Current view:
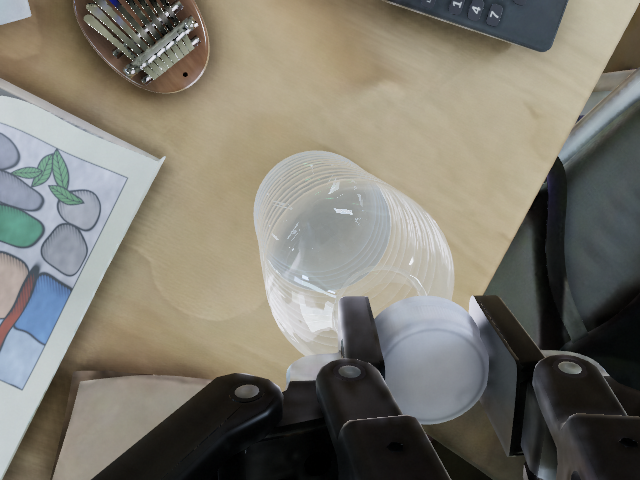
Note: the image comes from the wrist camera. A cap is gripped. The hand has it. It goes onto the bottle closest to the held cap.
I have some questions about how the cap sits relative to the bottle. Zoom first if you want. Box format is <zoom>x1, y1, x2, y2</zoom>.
<zoom>270, 190, 530, 450</zoom>
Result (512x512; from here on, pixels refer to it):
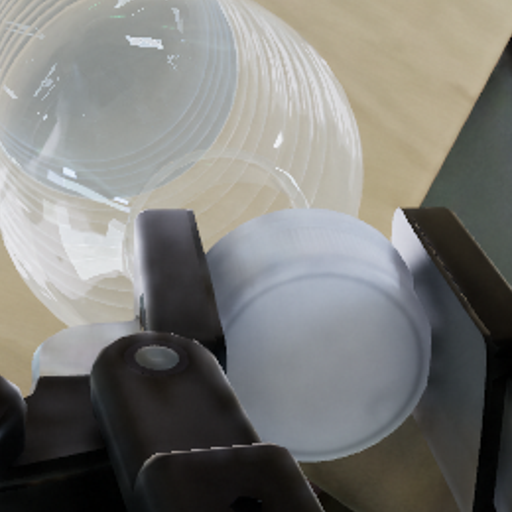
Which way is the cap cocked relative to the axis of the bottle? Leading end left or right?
Right
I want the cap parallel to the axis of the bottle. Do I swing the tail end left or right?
Right
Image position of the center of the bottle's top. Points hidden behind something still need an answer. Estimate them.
(221, 244)
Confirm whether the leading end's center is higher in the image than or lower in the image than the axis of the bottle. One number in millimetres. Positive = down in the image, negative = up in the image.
-0.7
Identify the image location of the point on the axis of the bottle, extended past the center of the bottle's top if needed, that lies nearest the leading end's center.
(271, 319)
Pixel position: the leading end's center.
(297, 313)
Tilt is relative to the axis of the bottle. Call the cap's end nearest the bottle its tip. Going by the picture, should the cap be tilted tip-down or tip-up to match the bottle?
tip-down
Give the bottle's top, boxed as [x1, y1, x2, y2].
[125, 150, 315, 336]
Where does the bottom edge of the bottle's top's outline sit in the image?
(219, 337)
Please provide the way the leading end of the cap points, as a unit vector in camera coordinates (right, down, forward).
[-0.03, -0.36, 0.93]
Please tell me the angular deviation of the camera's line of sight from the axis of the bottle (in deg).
21°
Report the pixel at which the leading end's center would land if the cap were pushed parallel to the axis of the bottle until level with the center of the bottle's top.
(243, 239)
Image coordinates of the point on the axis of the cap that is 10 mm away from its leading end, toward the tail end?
(312, 357)
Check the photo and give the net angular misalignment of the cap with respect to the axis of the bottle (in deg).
10°
